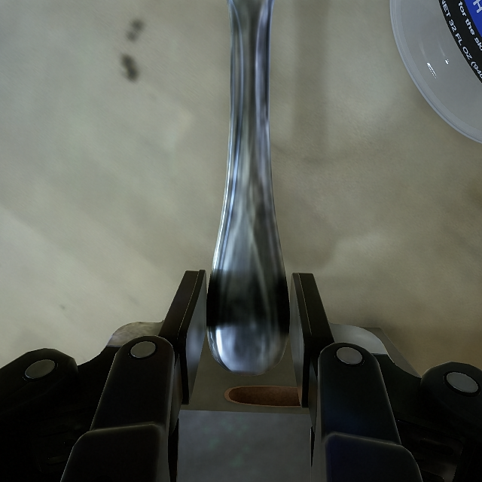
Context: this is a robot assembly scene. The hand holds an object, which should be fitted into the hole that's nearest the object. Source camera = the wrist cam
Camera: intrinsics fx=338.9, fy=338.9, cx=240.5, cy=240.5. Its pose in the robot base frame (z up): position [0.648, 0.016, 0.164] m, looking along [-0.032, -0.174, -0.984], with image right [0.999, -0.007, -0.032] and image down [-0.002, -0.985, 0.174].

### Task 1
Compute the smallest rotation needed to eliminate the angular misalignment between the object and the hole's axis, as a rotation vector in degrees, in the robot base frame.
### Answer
[3, 0, 1]
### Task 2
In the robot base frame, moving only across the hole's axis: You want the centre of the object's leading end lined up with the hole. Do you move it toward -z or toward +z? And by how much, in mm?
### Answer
+z, 2 mm
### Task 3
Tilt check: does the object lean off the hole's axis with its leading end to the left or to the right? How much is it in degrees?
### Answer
Left, 1 degree
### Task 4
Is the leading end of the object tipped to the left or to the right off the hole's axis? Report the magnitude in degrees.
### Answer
Left, 1 degree
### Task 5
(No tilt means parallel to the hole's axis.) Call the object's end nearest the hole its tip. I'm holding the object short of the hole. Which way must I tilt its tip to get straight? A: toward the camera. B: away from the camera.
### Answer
B
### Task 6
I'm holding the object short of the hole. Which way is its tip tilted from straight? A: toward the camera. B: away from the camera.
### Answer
A
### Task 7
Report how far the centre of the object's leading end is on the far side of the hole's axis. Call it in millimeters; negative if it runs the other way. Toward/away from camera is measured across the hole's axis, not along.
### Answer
1
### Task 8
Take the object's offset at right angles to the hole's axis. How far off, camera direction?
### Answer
1 mm too far from the camera.
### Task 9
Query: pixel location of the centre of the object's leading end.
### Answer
[246, 375]
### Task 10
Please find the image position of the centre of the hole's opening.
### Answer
[275, 395]
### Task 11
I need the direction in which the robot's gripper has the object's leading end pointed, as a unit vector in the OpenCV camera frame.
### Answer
[-0.01, 0.99, 0.13]
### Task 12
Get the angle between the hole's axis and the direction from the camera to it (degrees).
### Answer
56 degrees
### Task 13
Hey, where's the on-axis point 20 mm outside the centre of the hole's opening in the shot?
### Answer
[276, 341]
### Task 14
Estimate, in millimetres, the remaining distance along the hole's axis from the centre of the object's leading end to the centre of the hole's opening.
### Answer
7 mm
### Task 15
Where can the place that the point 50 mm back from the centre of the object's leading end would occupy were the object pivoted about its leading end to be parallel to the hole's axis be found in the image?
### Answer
[246, 231]
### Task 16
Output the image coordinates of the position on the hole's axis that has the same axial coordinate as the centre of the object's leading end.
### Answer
[275, 378]
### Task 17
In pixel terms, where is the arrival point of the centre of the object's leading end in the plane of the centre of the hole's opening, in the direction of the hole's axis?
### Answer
[246, 392]
